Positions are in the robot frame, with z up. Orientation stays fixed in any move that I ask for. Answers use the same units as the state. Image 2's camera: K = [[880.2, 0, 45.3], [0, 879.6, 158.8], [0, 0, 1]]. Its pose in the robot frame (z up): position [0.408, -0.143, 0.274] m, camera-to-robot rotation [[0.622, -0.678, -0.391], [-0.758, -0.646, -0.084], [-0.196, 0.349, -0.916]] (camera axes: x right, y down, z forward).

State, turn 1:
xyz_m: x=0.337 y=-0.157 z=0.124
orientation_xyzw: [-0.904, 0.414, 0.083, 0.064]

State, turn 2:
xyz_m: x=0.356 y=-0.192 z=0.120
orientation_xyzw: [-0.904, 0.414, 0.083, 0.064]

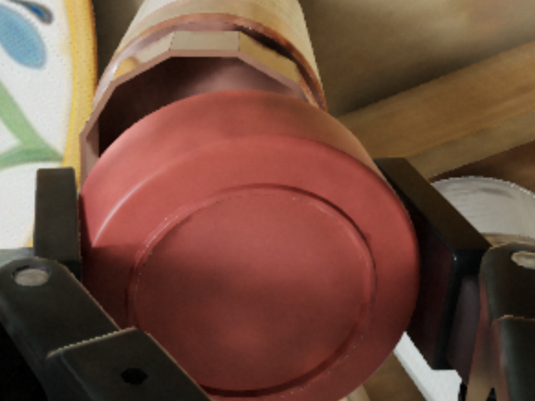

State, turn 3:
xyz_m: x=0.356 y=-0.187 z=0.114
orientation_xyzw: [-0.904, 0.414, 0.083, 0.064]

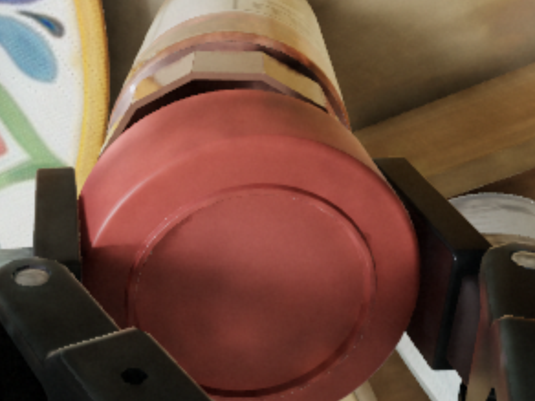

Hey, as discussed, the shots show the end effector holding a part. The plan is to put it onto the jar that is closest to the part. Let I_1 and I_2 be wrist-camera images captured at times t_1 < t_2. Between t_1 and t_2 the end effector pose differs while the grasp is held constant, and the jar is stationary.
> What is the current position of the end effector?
x=0.356 y=-0.187 z=0.114

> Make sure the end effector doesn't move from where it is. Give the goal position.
x=0.356 y=-0.187 z=0.114

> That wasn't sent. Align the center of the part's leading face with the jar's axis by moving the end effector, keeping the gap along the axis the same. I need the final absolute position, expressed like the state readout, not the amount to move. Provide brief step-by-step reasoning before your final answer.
Now at x=0.356 y=-0.187 z=0.114
Move by x=0.002 y=0.003 z=0.000
x: 0.356 + 0.002 = 0.358
y: -0.187 + 0.003 = -0.184
z: 0.114 + 0.000 = 0.114
=> x=0.358 y=-0.184 z=0.114

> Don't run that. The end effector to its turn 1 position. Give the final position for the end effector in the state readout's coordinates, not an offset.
x=0.337 y=-0.157 z=0.124
